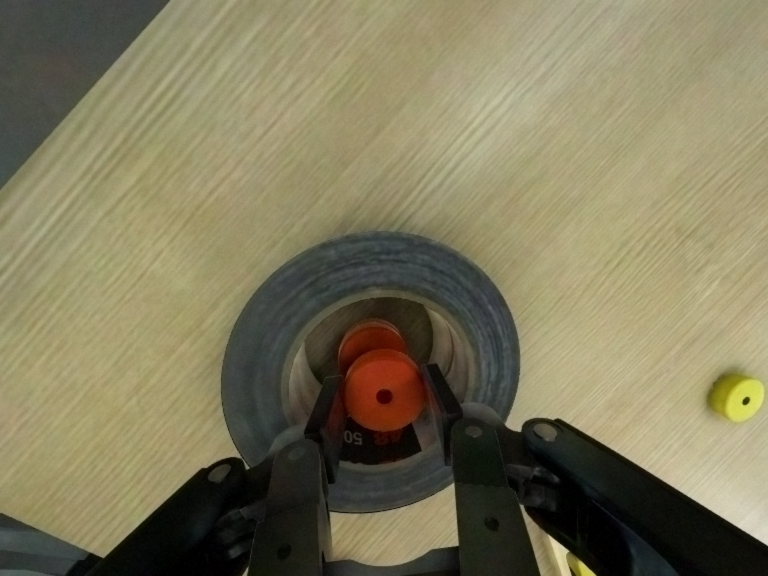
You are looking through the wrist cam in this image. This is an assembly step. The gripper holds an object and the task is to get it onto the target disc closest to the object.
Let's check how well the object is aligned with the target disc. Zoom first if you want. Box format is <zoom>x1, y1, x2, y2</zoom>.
<zoom>310, 300, 480, 470</zoom>
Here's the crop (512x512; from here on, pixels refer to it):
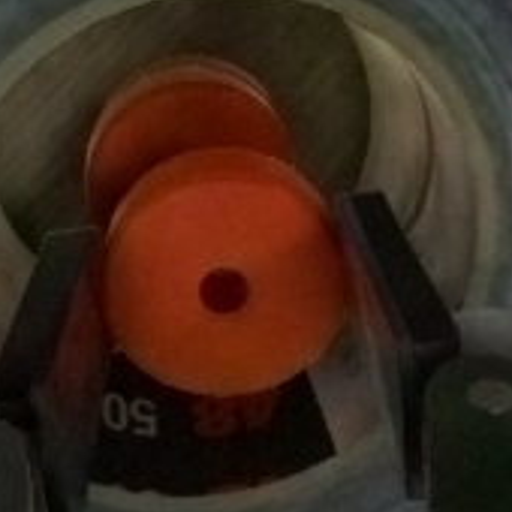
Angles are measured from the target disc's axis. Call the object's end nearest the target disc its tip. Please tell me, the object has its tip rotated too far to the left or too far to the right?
Too far to the right.
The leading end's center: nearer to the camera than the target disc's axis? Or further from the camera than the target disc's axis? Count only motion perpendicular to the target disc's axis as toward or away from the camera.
Further
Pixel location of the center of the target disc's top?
(193, 184)
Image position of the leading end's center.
(222, 252)
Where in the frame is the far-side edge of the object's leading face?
(250, 352)
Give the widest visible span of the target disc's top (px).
211 px
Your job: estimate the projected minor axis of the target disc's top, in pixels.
191 px
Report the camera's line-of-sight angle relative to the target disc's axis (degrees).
27°
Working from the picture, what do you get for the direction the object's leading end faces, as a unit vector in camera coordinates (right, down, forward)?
[-0.02, -0.19, 0.98]
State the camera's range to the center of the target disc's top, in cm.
14.3 cm
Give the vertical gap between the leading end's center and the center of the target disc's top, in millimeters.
11.9 mm
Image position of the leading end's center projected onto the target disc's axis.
(202, 218)
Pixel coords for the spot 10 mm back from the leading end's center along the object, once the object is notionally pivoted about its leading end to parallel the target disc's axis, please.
(233, 288)
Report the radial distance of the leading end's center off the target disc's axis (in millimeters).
7.0 mm
